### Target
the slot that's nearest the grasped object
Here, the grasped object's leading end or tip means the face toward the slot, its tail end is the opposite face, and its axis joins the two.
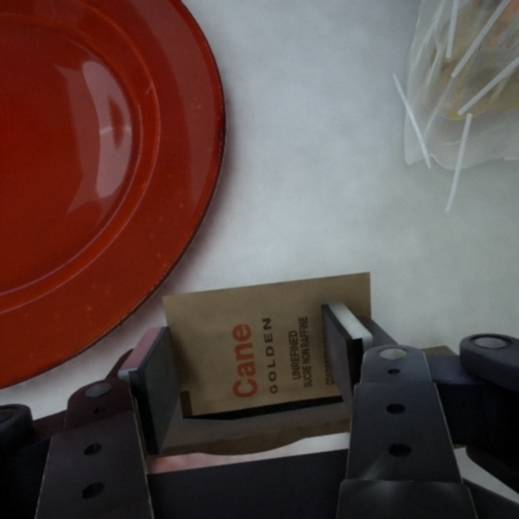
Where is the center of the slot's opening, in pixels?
(280, 405)
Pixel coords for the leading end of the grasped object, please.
(279, 403)
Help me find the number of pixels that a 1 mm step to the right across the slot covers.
2.8
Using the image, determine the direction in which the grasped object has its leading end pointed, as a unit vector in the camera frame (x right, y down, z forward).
[0.10, 0.96, 0.27]
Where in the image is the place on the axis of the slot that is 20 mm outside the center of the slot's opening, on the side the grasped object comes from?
(274, 354)
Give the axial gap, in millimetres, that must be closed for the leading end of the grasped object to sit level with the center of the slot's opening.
5.6 mm
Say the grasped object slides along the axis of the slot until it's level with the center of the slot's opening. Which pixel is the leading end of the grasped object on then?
(280, 417)
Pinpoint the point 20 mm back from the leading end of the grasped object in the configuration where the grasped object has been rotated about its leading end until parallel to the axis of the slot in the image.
(273, 349)
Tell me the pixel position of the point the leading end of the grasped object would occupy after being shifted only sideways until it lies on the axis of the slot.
(278, 391)
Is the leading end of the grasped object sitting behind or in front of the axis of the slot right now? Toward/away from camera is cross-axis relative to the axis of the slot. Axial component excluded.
In front
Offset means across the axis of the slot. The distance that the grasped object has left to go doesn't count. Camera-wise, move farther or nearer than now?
Farther
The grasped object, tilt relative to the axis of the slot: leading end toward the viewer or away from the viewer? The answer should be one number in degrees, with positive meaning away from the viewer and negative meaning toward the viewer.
0
